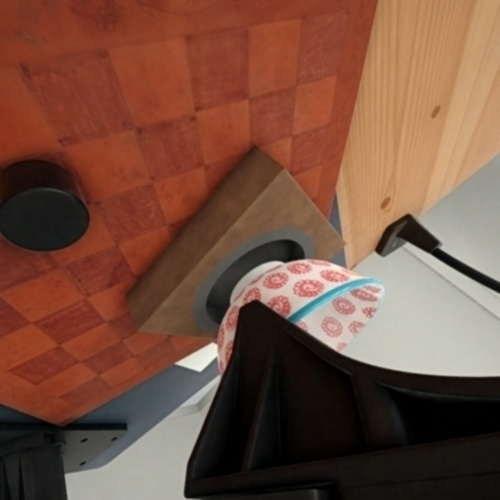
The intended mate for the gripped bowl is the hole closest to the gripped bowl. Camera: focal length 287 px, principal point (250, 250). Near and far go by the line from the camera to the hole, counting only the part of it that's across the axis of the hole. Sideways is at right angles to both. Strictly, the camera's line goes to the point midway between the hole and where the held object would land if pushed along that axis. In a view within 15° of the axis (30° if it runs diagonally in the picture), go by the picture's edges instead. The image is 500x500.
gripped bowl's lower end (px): (259, 286)
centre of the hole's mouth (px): (258, 285)
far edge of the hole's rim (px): (273, 305)
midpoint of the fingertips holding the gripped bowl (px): (254, 306)
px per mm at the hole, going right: 1.4
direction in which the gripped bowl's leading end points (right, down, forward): [-0.51, -0.63, 0.59]
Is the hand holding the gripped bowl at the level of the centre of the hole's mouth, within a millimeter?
yes
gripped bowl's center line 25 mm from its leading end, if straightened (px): (279, 311)
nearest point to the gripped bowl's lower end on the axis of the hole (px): (258, 285)
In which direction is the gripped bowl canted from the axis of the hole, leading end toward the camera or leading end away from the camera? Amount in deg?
0°
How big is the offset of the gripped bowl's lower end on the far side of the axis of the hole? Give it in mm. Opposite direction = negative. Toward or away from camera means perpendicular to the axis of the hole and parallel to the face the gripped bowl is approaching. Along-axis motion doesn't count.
1.4
